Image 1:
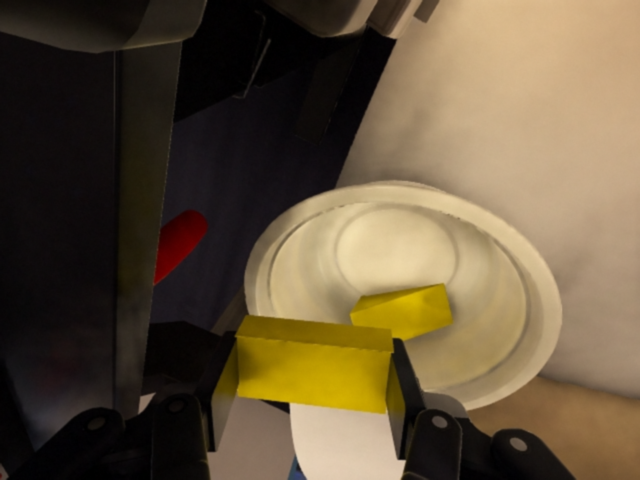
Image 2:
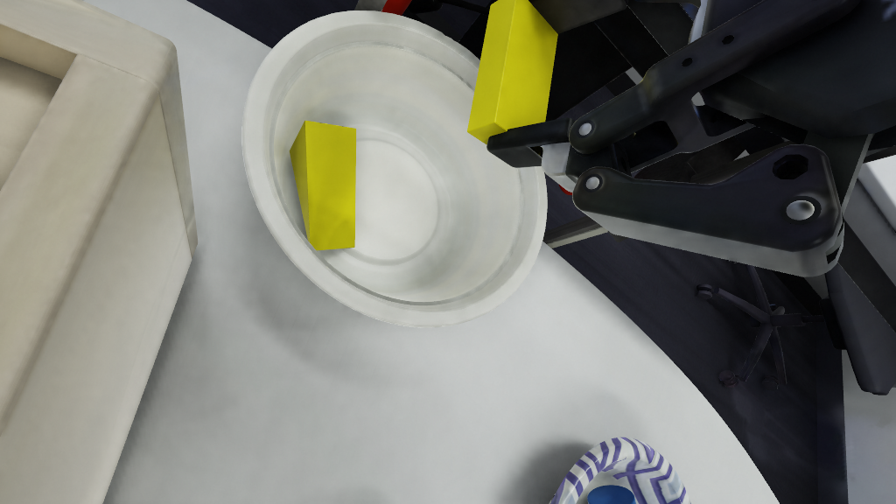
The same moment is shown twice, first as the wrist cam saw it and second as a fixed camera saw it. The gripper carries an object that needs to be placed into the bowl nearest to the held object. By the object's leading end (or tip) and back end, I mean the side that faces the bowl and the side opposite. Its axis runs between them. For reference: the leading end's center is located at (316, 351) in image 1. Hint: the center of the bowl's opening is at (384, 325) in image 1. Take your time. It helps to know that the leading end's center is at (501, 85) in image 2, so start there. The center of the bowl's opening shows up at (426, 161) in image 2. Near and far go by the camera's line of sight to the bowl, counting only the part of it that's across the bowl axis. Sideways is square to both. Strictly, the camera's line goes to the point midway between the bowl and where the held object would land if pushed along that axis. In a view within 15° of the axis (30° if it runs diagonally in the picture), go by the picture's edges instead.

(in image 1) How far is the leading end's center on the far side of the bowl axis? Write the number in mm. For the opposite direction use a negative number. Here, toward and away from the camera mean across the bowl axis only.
-12
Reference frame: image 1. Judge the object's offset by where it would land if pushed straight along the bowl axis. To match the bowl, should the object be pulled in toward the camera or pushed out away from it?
Pushed out
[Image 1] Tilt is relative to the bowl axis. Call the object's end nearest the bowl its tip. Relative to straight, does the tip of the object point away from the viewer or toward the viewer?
away
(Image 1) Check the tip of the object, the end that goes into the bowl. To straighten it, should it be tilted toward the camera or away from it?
Toward the camera
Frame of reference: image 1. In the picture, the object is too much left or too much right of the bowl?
Too much left
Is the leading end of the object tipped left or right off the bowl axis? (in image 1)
Left
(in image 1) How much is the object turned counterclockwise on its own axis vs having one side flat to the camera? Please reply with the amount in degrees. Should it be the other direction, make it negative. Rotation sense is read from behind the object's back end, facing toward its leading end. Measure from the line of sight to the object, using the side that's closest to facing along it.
6.5
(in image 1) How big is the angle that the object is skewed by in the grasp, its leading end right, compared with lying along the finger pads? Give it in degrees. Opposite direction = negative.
4.9
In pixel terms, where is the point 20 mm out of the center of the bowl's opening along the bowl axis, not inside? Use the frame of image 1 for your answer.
(380, 357)
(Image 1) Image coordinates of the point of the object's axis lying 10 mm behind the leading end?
(313, 367)
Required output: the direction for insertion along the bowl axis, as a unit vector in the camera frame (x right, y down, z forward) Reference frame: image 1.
[0.25, -0.54, 0.80]
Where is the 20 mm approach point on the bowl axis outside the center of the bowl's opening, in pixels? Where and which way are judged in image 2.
(448, 142)
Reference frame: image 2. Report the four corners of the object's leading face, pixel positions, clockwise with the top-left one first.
(490, 4), (531, 46), (512, 162), (466, 132)
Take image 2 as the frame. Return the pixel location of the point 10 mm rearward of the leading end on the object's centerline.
(520, 77)
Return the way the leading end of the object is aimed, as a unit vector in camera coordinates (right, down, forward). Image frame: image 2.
[-0.67, 0.02, 0.74]
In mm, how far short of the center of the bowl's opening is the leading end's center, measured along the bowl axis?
36 mm
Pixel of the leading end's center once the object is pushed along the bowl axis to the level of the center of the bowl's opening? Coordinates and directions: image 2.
(458, 124)
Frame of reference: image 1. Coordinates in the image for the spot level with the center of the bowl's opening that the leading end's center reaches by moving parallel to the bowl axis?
(334, 294)
